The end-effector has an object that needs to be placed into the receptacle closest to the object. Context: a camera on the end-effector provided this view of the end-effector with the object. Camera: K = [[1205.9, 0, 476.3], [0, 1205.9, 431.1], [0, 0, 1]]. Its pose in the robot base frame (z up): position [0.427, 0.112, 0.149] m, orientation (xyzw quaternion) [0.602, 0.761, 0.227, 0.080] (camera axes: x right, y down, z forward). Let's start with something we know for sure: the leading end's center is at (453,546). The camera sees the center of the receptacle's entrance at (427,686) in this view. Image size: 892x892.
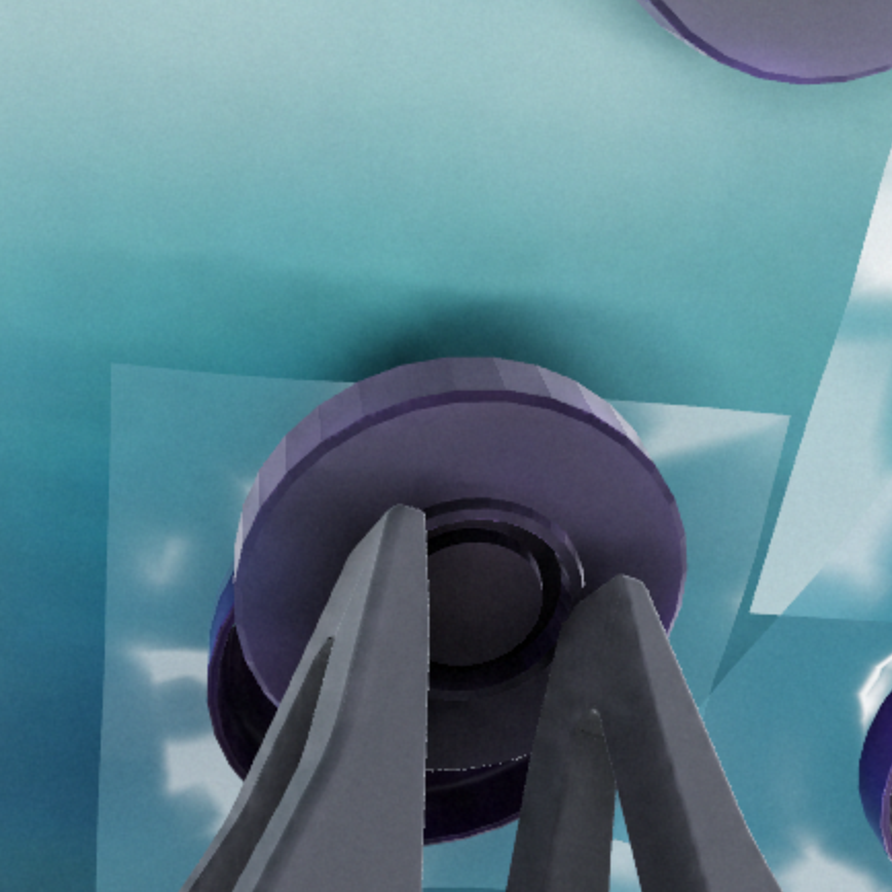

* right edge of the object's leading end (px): (657,501)
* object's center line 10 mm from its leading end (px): (465,591)
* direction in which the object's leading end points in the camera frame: [-0.16, -0.46, 0.88]
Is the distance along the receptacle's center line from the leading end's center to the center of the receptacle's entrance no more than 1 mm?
no
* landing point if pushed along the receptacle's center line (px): (446,520)
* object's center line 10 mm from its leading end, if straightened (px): (464,590)
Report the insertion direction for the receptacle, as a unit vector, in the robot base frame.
[0.00, 0.00, -1.00]
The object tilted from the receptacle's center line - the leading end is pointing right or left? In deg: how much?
0°
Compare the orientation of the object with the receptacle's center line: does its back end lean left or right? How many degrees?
0°
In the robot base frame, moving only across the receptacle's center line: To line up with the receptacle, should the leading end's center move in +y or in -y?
+y
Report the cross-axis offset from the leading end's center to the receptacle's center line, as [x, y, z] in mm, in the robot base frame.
[27.2, 4.2, 0.0]
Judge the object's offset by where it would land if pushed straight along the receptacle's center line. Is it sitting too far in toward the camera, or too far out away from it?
Too far in toward the camera
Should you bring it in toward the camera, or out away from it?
Out away from it
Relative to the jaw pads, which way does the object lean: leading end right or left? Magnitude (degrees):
1° left
